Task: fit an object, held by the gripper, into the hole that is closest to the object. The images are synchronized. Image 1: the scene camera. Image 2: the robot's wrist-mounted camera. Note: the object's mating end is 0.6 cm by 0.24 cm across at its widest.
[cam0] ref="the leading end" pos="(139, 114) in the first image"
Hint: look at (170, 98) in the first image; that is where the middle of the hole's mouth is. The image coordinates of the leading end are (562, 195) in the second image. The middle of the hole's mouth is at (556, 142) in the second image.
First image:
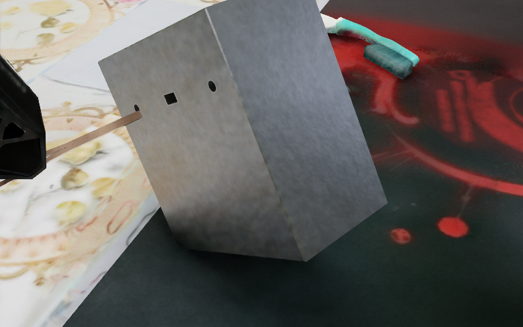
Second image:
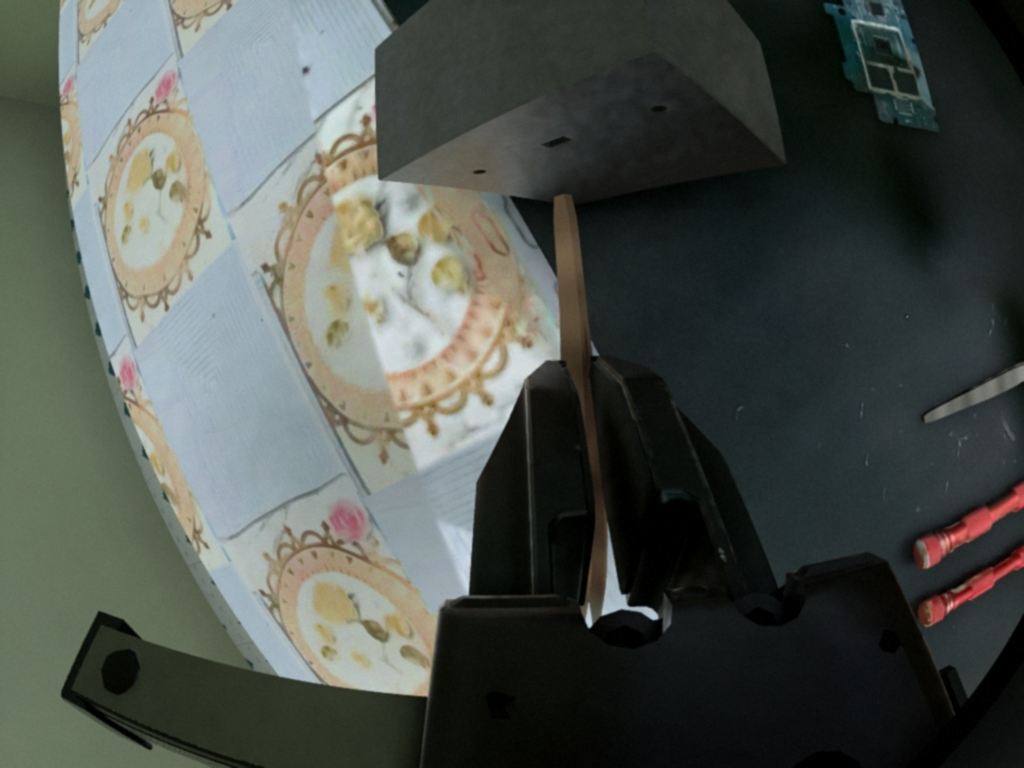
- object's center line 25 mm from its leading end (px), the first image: (72, 145)
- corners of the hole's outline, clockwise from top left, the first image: (163, 95), (173, 92), (177, 102), (167, 104)
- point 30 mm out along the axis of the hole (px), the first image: (94, 131)
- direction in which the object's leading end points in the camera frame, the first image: [0.73, -0.43, 0.54]
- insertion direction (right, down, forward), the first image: [0.72, -0.41, 0.56]
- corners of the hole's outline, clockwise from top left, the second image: (539, 144), (563, 136), (573, 139), (549, 147)
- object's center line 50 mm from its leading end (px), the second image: (580, 410)
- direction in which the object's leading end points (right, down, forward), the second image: [-0.09, -0.98, -0.17]
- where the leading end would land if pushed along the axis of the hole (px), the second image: (556, 143)
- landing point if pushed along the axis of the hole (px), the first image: (170, 100)
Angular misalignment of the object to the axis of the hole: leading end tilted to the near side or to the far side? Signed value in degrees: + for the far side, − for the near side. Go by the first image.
-1
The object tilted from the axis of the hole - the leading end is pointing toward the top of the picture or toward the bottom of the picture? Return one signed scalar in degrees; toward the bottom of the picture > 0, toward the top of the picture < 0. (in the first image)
-1
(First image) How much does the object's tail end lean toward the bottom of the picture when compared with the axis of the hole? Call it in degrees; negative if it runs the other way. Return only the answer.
1
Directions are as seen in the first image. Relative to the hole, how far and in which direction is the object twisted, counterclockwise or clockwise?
It's twisted 8° counterclockwise.
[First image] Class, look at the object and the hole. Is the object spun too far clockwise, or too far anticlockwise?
anticlockwise
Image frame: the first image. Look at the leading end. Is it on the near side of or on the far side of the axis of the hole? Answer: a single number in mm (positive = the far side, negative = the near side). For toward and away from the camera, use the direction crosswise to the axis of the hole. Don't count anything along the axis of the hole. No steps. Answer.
0.5
